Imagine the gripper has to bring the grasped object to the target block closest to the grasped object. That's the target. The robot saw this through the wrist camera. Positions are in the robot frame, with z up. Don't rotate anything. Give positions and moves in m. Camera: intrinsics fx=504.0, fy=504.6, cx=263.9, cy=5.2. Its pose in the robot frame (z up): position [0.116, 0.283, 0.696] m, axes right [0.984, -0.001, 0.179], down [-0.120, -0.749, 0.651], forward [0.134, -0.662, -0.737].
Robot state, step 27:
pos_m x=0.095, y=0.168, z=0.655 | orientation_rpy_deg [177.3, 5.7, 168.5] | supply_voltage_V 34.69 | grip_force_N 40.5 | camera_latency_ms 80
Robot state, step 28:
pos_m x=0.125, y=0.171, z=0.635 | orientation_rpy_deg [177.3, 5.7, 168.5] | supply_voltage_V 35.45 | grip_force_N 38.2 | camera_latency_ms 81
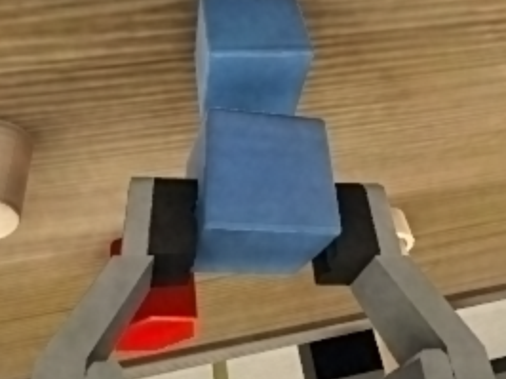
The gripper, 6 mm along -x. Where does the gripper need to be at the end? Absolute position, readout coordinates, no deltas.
x=0.119, y=0.171, z=0.635
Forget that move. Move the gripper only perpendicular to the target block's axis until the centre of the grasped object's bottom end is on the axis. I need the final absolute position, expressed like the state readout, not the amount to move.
x=0.128, y=0.171, z=0.635
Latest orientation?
[177.3, 5.7, 168.5]
